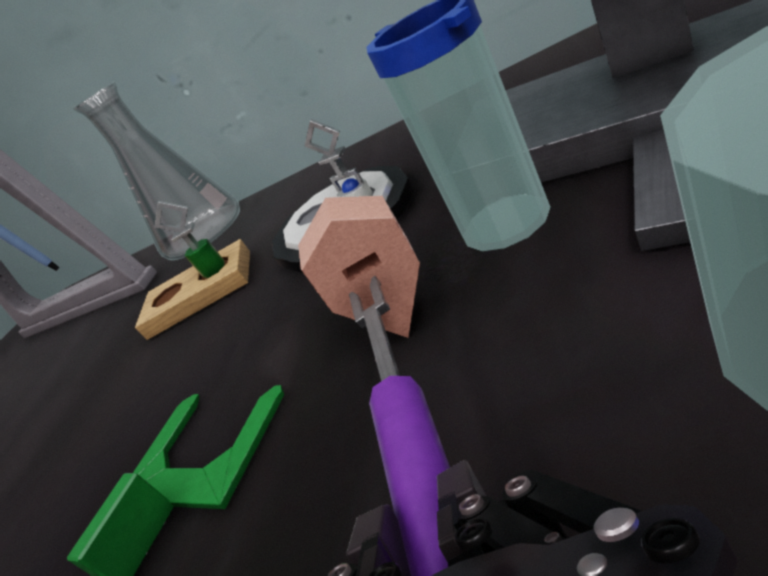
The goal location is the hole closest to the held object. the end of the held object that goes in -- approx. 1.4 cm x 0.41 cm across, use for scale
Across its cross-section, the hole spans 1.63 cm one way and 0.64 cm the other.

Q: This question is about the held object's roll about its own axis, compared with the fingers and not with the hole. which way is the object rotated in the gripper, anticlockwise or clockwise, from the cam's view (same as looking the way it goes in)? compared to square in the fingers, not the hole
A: anticlockwise

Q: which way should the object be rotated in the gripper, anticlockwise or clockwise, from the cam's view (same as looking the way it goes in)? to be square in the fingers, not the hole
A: clockwise

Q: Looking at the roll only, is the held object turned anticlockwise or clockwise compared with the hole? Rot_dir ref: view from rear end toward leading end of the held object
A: Anticlockwise

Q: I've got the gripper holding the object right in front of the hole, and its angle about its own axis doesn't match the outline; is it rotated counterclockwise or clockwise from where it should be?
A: It's rotated 7° counterclockwise from where it should be.

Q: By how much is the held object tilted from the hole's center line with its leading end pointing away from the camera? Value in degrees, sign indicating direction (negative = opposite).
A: 0

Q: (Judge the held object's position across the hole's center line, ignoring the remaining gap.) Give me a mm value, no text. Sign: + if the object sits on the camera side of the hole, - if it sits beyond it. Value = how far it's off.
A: -8

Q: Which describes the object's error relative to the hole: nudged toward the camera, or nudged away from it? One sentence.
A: It's nudged away from the camera.

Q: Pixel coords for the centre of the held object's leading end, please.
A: x=364, y=287

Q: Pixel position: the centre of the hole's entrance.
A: x=361, y=267

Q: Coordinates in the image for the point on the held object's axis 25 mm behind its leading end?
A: x=373, y=319

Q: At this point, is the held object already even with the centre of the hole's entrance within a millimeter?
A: No

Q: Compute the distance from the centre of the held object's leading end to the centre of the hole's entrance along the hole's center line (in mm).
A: 3

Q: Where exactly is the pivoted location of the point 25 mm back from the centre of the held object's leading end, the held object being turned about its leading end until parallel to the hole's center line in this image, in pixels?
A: x=373, y=319

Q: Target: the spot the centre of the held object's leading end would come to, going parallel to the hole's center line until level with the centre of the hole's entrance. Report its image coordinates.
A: x=363, y=284

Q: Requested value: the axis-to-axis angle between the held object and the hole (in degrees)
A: 1
